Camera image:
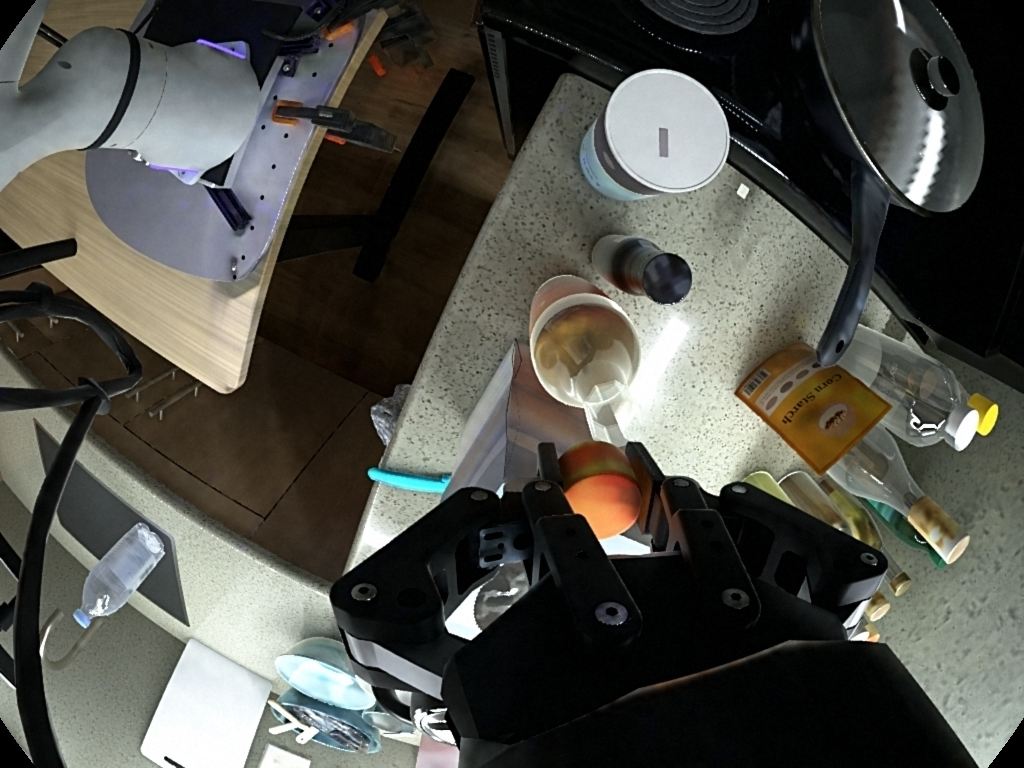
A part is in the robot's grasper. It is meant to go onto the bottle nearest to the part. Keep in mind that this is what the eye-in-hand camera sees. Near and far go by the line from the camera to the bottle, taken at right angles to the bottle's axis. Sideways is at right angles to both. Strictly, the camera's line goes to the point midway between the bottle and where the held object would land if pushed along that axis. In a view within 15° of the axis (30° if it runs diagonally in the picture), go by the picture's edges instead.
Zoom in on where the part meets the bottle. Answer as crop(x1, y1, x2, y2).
crop(490, 310, 700, 520)
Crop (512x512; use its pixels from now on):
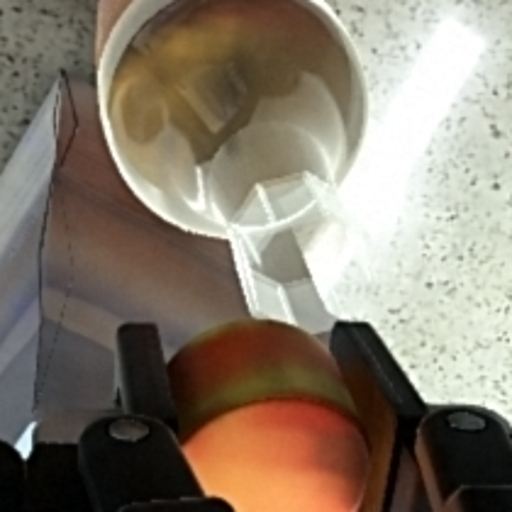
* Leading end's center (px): (247, 397)
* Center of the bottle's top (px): (311, 276)
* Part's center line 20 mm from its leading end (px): (266, 474)
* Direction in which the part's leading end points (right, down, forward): [0.02, -0.38, 0.92]
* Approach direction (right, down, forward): [0.03, -0.37, 0.93]
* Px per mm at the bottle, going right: 5.6
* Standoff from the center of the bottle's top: 23.0 mm
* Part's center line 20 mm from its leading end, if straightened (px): (264, 473)
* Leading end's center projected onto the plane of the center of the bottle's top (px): (230, 327)
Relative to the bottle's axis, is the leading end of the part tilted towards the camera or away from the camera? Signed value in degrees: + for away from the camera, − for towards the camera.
-1
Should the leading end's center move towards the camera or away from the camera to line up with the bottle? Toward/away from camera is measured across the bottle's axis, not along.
Towards
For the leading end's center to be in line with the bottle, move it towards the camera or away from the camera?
Towards
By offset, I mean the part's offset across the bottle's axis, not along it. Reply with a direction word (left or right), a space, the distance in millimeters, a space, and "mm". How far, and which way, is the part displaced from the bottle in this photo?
left 16.7 mm
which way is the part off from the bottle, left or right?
left
